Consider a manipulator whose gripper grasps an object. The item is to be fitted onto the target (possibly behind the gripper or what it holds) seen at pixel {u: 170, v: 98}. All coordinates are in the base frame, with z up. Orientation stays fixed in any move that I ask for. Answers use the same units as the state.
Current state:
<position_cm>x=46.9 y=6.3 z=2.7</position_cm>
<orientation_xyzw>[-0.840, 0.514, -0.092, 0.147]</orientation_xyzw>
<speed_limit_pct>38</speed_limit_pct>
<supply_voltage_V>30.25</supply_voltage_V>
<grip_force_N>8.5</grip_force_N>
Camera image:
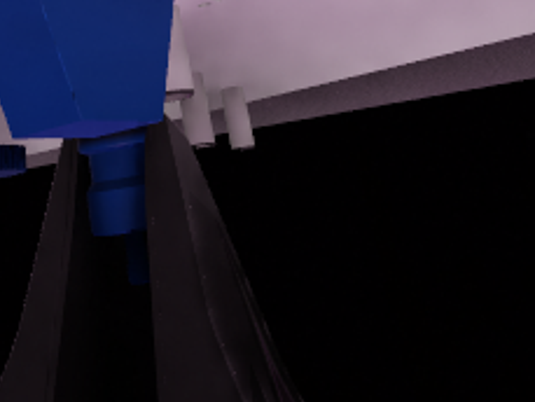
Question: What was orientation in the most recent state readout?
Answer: [-0.840, 0.514, -0.092, 0.147]

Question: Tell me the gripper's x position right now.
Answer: 46.9 cm
